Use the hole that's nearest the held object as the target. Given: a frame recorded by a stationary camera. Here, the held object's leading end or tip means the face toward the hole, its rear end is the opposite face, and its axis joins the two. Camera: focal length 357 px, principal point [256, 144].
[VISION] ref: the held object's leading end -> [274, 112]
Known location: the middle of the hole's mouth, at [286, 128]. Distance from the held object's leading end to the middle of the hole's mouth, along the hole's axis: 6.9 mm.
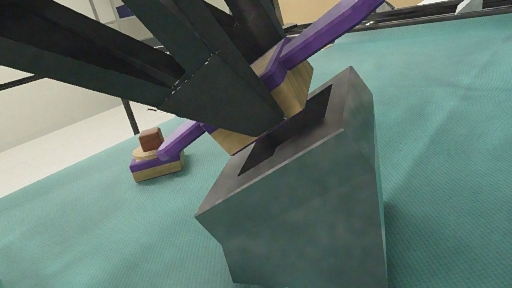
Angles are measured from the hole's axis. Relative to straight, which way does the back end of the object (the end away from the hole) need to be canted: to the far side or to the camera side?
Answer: Far side
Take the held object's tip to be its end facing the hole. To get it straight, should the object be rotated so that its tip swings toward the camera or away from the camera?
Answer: Toward the camera
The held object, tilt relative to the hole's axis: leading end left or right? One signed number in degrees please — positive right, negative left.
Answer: 1
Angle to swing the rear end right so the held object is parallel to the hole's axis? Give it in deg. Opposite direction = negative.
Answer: 1
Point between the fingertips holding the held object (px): [269, 108]
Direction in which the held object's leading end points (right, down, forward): [0.65, 0.70, 0.30]
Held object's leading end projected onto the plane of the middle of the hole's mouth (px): [287, 127]
